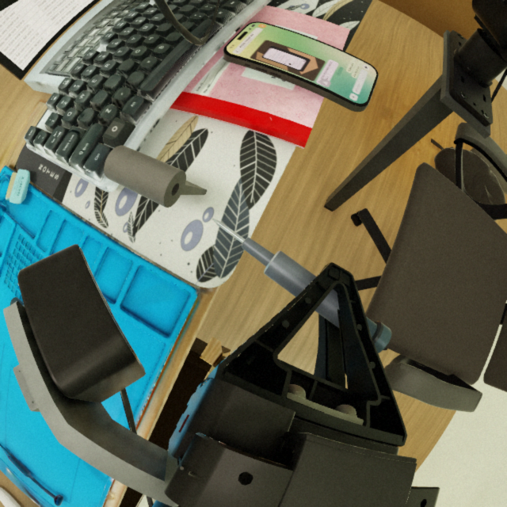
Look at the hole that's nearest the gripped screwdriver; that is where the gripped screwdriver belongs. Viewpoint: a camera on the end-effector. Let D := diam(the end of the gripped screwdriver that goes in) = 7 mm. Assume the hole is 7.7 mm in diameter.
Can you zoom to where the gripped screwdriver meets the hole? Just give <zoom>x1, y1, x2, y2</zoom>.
<zoom>130, 120, 310, 300</zoom>
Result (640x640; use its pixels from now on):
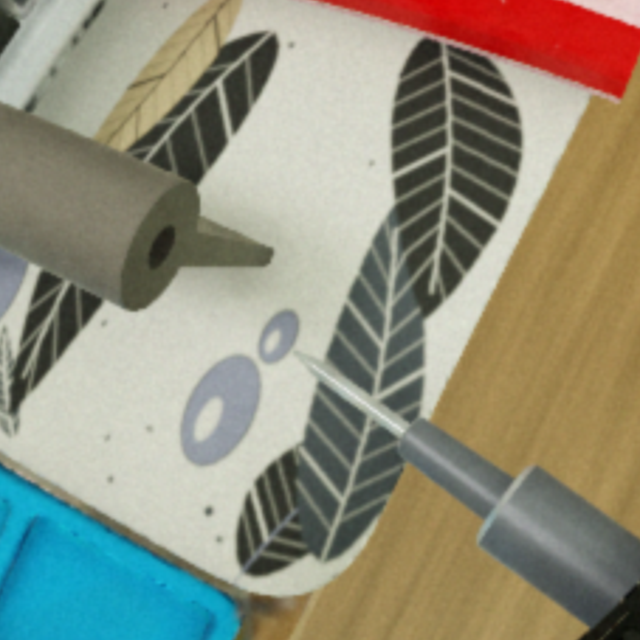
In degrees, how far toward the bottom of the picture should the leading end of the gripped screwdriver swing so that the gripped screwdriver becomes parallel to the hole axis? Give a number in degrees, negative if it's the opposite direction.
+9
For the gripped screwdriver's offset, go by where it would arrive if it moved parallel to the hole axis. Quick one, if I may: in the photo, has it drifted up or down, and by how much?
Down, 5.5 mm
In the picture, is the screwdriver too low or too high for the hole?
It's too low in the picture.
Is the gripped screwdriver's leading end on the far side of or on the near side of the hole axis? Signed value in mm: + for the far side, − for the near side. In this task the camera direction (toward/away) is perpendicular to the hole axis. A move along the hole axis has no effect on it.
-10.9
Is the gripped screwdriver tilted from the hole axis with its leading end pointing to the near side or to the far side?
far side
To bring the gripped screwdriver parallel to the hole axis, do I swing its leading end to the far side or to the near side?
near side
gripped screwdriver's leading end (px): x=294, y=351
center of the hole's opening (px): x=161, y=247
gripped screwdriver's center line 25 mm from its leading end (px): x=436, y=453
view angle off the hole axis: 66°
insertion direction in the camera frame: [-0.89, -0.45, 0.03]
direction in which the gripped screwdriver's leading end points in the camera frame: [-0.80, -0.58, 0.13]
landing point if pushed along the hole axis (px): x=120, y=267
